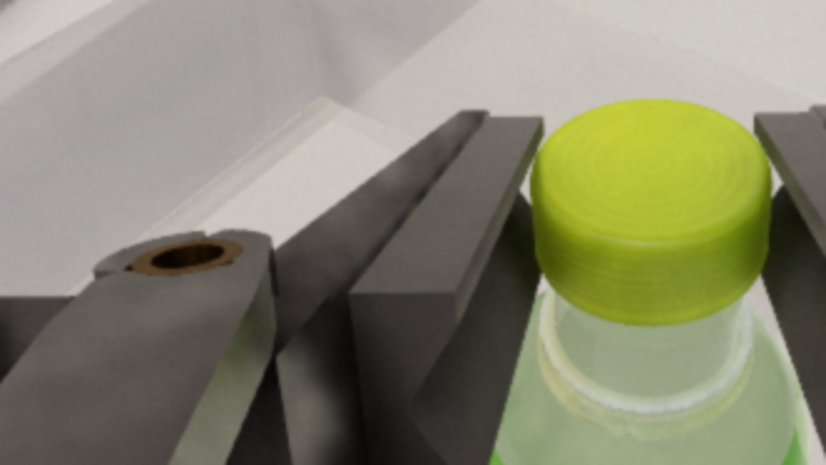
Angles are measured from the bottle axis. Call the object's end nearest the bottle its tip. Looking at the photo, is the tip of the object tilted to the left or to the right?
To the right.

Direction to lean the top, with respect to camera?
Toward the camera.

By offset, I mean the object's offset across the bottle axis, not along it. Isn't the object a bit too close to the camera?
No

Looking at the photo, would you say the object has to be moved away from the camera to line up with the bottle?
No

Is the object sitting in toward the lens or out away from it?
out
